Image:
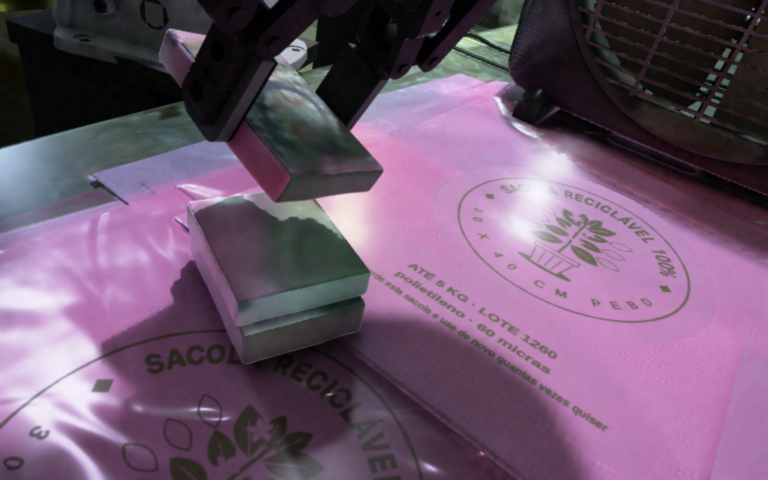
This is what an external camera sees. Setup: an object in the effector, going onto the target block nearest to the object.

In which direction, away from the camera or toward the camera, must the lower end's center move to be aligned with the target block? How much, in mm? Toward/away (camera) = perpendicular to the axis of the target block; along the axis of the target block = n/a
Toward, 7 mm
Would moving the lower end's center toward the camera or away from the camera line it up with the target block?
Toward
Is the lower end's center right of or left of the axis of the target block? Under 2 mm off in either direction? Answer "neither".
Left
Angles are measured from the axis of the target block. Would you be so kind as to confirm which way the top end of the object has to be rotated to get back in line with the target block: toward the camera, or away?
Away
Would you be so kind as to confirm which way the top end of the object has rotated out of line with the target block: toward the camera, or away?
Toward
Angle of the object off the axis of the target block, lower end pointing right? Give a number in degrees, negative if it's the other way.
-22
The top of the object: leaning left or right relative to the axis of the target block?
Right
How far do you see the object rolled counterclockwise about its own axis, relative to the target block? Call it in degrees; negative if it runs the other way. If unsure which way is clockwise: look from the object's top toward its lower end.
17
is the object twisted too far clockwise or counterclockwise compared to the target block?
counterclockwise
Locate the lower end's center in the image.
(267, 129)
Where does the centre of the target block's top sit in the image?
(276, 234)
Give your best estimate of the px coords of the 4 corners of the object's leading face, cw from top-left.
(154, 58), (262, 72), (369, 193), (273, 207)
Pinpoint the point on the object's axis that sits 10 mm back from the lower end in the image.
(278, 109)
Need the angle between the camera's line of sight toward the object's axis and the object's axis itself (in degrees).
63°
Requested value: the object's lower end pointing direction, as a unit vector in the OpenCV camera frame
[-0.55, 0.67, 0.50]
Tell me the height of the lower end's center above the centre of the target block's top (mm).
47 mm
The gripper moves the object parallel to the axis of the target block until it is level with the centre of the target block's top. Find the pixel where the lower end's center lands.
(260, 223)
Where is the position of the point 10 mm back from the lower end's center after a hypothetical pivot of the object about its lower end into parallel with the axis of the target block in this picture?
(268, 106)
